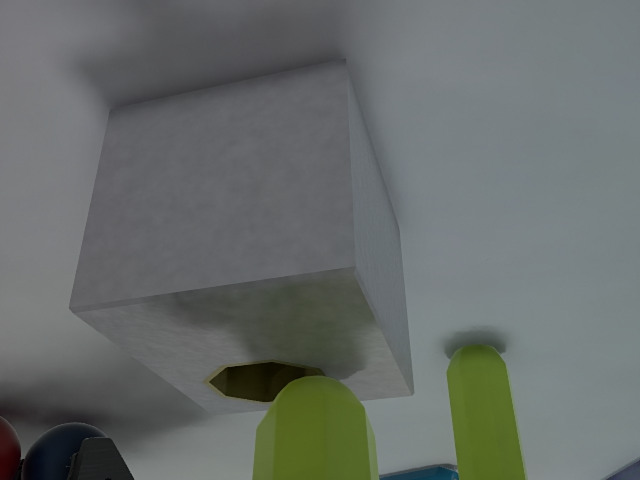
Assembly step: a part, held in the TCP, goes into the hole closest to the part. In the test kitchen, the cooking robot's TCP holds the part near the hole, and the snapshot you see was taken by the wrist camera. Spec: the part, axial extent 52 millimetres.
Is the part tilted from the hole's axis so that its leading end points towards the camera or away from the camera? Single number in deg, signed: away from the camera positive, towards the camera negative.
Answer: 22
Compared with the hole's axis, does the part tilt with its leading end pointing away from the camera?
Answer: Yes
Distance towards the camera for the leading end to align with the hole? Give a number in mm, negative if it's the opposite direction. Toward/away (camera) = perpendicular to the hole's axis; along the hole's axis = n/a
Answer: -3.8
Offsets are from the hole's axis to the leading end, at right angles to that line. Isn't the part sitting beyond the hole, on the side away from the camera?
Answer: No
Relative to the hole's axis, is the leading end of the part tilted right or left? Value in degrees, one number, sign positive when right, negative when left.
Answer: 1
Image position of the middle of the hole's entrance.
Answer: (268, 383)
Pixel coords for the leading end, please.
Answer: (315, 399)
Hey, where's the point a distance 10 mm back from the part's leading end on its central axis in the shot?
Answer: (316, 447)
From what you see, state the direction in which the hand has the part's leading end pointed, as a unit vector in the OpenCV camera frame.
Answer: [-0.01, -0.59, 0.81]
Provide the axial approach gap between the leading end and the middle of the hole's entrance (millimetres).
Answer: 4.2
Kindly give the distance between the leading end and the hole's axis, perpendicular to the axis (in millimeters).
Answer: 9.4
